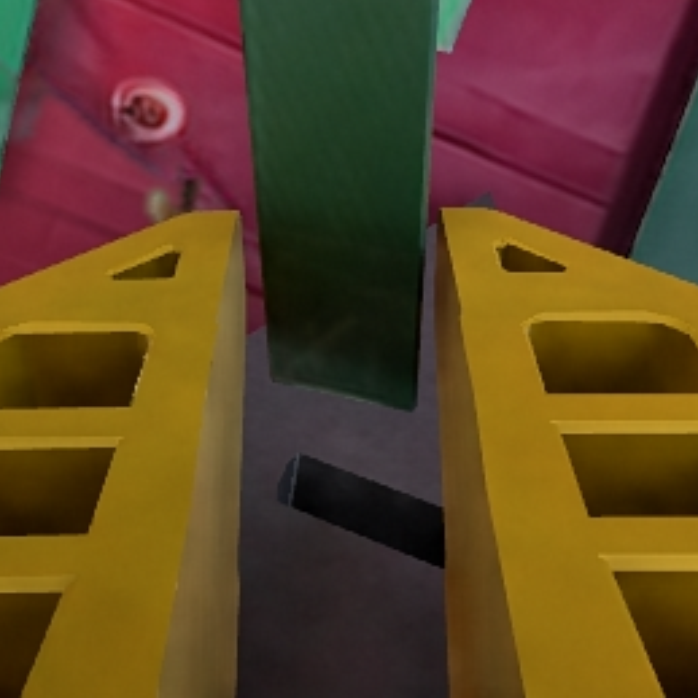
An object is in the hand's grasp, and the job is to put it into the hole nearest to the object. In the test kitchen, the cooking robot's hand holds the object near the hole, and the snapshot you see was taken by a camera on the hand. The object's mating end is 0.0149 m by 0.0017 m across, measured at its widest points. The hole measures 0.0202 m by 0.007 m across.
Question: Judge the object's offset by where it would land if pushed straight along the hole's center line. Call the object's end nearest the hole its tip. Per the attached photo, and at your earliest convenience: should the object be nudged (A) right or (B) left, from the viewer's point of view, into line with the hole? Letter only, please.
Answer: A
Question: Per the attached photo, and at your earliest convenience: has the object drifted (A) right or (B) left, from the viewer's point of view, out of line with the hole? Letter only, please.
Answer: B
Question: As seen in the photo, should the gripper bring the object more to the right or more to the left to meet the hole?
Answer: It should bring it more to the right.
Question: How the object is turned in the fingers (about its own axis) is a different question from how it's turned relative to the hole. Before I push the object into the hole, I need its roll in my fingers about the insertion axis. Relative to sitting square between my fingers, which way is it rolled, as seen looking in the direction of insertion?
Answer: Clockwise
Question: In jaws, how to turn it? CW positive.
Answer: -20°
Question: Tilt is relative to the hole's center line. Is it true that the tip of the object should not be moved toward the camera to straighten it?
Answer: No
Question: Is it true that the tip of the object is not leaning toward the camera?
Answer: Yes
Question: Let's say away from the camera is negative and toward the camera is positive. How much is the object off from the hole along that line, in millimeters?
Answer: +8.3 mm
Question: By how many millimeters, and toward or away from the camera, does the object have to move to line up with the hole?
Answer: 8.3 mm away from the camera.
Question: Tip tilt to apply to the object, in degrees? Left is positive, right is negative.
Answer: +9°
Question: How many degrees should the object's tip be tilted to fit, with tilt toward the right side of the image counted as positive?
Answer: -9°
